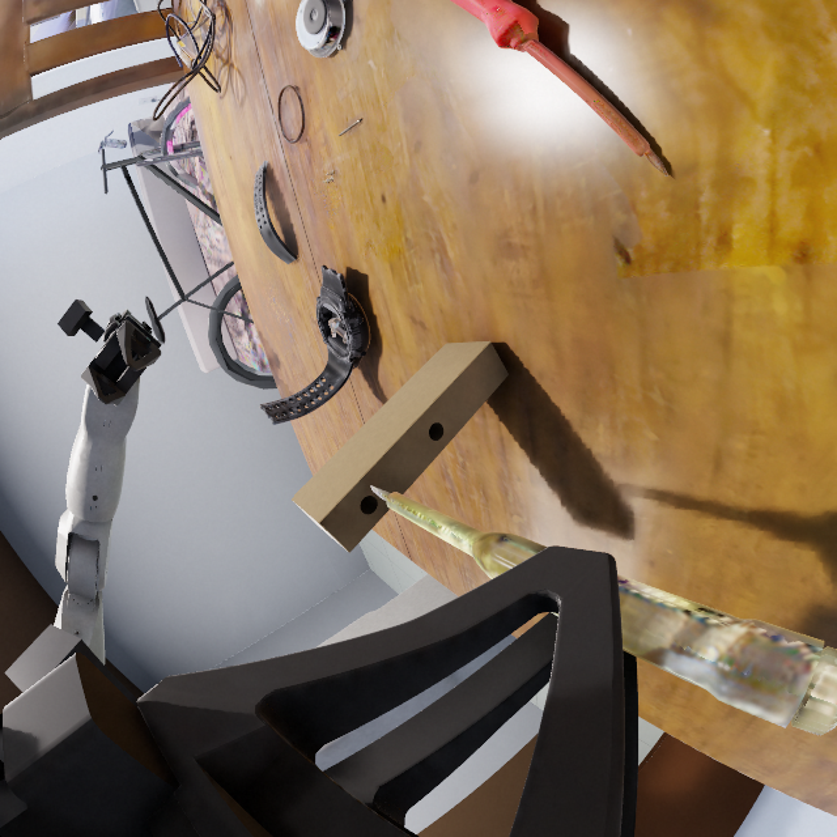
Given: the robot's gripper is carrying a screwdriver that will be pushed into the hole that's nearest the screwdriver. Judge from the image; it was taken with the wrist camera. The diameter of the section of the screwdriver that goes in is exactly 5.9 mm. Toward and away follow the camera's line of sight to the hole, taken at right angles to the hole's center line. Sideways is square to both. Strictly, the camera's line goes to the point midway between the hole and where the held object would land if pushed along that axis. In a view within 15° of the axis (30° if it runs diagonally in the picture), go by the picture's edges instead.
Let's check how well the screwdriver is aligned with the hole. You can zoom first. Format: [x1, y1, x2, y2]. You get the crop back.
[320, 420, 460, 560]
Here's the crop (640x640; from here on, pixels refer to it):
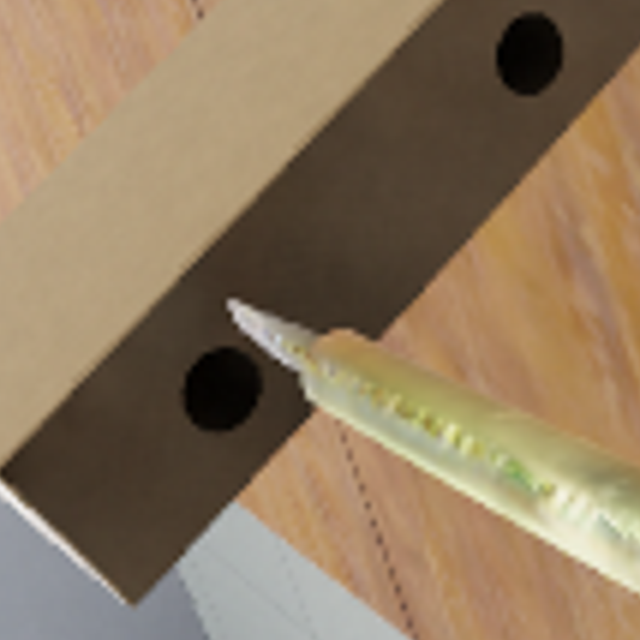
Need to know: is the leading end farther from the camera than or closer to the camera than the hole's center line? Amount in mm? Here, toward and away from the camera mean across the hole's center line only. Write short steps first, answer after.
Leading end at (237, 314), hole at (222, 390)
Gap along the axis ≈ 3.2 mm
Pushed straight in, it lands at (218, 305)
Its miss has a component of 44.7 px closer to the camera
Scale that way ≈ 10.72 px/mm
Offset = 44.7 / 10.72 = 4.2 mm
Answer: 4.2 mm closer
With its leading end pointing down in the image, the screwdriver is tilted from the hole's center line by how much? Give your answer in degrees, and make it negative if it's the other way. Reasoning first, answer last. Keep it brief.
Leading end at (237, 314)
30 mm back along its center line: (450, 429)
If it were straight, that would be at (455, 424)
The difference has a component of 6.7 px down in the image
At about 15.31 px/mm, that's 6.7 / 15.31 = 0.4 mm
Its tail end leans asin(0.4 / 30) = 1° that way, so its leading end points up in the image
Answer: -1
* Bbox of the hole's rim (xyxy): [182, 346, 261, 432]
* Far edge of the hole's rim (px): (255, 407)
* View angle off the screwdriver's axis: 32°
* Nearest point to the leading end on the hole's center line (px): (241, 401)
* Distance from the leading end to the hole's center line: 7.1 mm
